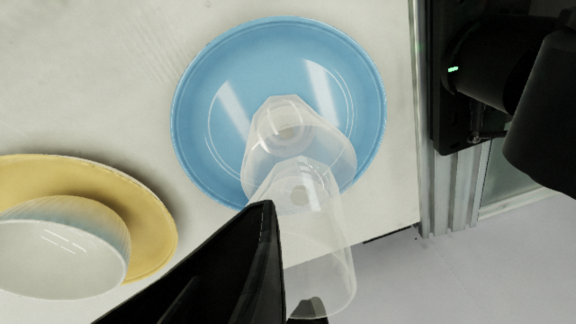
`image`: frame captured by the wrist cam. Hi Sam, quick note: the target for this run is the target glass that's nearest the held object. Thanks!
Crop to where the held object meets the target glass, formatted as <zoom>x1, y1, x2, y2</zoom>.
<zoom>160, 74, 410, 324</zoom>
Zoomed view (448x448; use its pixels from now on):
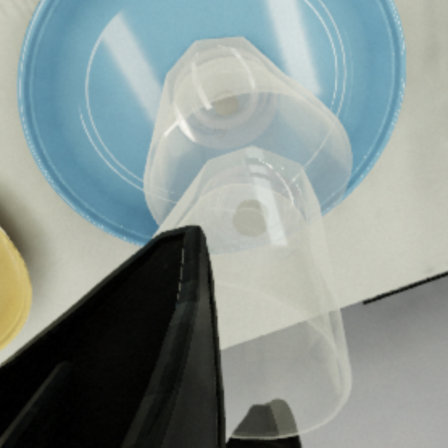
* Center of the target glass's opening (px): (250, 183)
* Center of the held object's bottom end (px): (255, 198)
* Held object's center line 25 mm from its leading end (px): (245, 244)
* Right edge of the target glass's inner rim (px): (347, 153)
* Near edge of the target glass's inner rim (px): (223, 98)
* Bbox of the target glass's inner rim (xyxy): [150, 93, 346, 254]
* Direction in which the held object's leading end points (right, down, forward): [0.19, -0.52, 0.84]
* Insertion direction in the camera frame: [-0.15, -0.56, 0.82]
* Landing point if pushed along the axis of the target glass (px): (251, 185)
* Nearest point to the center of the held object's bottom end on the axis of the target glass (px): (254, 196)
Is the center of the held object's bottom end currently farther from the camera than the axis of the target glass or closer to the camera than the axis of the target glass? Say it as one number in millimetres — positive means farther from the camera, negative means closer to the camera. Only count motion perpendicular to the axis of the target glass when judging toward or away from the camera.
1.0
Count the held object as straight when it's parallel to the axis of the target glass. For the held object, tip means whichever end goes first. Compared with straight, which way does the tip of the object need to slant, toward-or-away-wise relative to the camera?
Toward the camera
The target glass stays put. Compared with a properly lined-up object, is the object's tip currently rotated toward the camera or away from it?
The tip is rotated 8.0° away from the camera.
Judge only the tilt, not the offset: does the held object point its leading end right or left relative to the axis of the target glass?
Right
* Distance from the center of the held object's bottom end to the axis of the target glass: 1.0 mm
